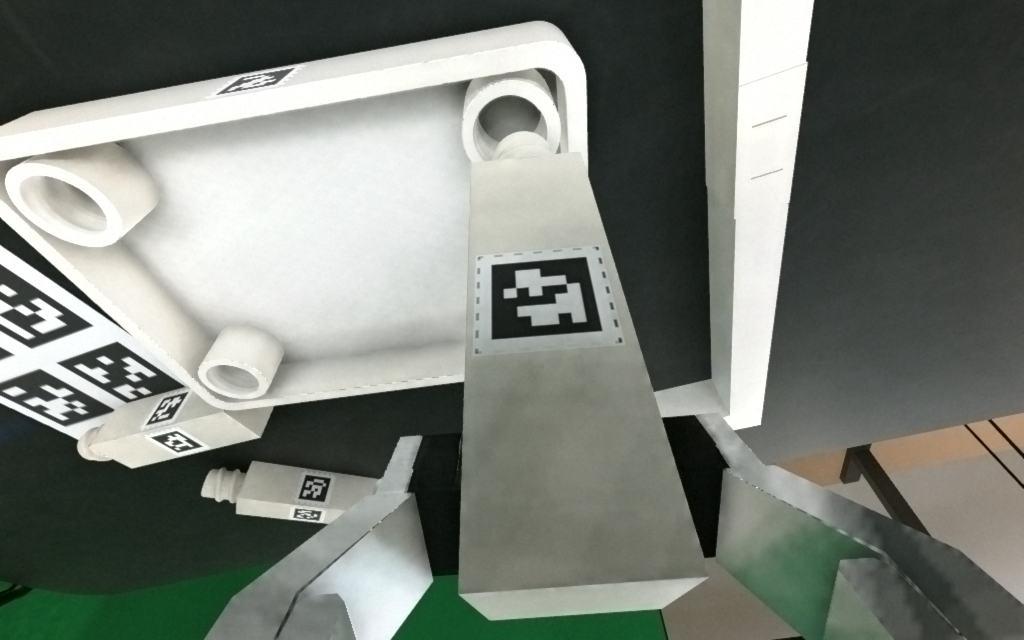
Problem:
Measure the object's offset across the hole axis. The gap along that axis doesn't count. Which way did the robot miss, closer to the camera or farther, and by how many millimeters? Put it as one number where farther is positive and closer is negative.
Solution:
+7.5 mm
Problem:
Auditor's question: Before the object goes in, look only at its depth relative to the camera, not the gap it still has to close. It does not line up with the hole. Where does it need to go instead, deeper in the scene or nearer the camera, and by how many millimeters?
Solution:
Nearer the camera, 7.5 mm
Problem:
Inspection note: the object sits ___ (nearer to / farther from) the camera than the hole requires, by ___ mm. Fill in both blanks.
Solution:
Farther from, 7.5 mm
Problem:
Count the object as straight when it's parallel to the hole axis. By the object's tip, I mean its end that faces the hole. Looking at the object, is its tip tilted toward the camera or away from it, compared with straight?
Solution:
toward
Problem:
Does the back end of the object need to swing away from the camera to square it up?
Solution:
No
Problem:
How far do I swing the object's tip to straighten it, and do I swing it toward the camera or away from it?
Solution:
6°, away from the camera
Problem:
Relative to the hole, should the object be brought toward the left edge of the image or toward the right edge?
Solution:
It should be brought toward the left edge.
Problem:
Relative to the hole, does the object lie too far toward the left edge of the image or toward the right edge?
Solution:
It lies too far toward the right edge.
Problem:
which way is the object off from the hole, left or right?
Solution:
right
